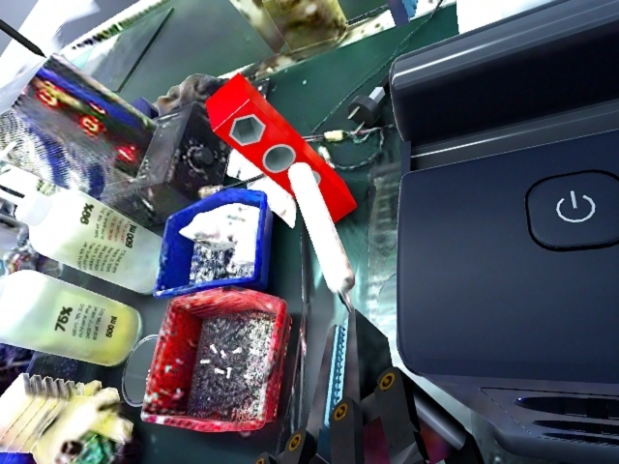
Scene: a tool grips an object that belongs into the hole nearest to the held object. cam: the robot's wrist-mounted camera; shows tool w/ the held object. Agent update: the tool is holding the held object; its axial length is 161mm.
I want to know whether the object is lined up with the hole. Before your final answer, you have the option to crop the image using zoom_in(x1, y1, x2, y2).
zoom_in(210, 100, 370, 260)
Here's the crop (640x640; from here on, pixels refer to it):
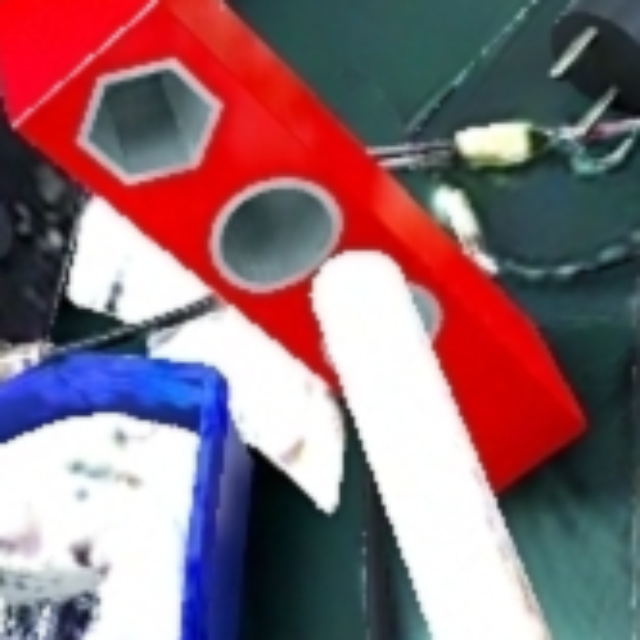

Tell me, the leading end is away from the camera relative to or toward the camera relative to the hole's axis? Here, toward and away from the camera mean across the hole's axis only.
Toward

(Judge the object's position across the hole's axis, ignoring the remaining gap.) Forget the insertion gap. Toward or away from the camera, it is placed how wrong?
Too much toward the camera

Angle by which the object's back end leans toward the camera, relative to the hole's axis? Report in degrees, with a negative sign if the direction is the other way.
1

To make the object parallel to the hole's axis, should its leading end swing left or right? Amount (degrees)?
Left, 2 degrees
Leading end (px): [352, 279]
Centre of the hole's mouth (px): [275, 237]
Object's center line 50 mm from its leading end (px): [428, 470]
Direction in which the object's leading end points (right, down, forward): [-0.27, -0.72, 0.64]
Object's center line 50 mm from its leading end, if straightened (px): [437, 470]
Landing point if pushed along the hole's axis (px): [316, 199]
